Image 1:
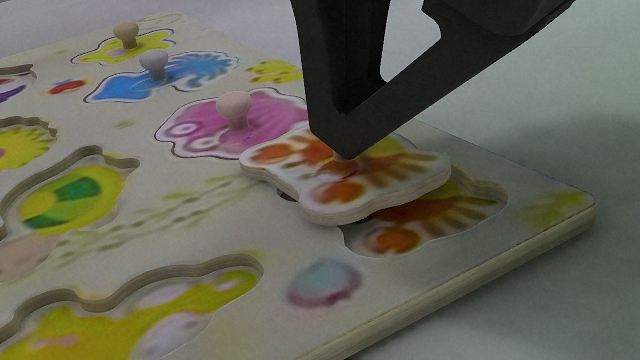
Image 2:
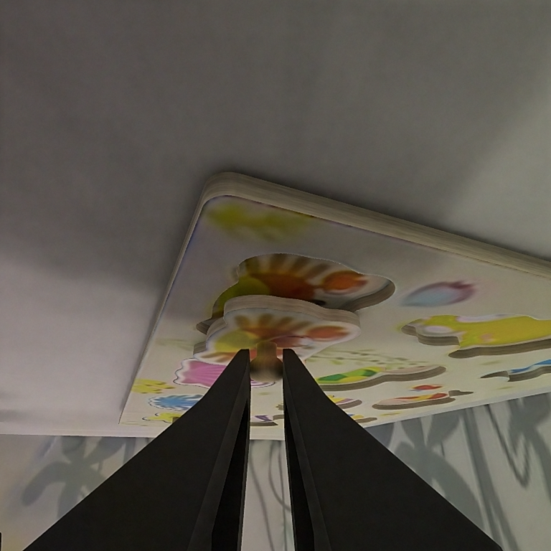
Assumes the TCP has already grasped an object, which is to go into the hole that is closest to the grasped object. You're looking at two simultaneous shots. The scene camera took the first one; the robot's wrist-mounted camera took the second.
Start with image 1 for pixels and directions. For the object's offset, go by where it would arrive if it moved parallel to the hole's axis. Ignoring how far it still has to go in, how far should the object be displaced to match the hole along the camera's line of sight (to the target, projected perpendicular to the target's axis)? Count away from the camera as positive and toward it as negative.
-14.9 mm
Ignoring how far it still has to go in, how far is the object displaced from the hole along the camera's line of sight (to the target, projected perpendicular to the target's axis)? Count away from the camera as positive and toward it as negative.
+14.9 mm
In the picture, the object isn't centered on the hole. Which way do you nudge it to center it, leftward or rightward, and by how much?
Rightward, 11.1 mm
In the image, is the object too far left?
Yes
